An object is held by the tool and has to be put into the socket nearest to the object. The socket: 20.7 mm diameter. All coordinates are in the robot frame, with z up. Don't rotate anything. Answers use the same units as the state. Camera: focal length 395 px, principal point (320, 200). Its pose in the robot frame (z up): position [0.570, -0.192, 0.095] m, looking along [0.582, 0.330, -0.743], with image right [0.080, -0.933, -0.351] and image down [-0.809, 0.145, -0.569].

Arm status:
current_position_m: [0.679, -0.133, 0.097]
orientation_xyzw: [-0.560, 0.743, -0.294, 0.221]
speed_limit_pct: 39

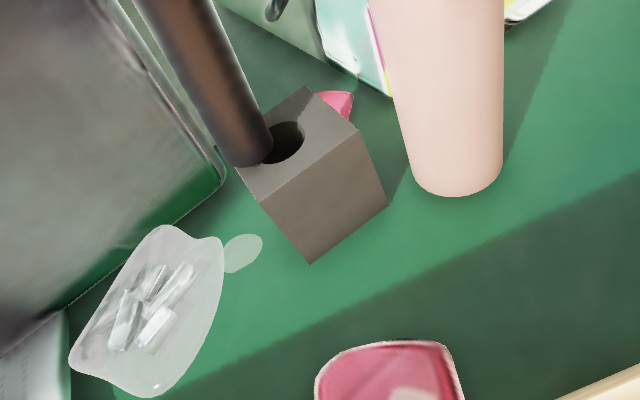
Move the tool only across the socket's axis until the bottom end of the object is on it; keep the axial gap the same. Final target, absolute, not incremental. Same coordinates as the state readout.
[0.682, -0.143, 0.097]
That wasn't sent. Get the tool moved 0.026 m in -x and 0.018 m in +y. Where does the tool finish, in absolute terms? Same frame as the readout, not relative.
[0.653, -0.115, 0.097]
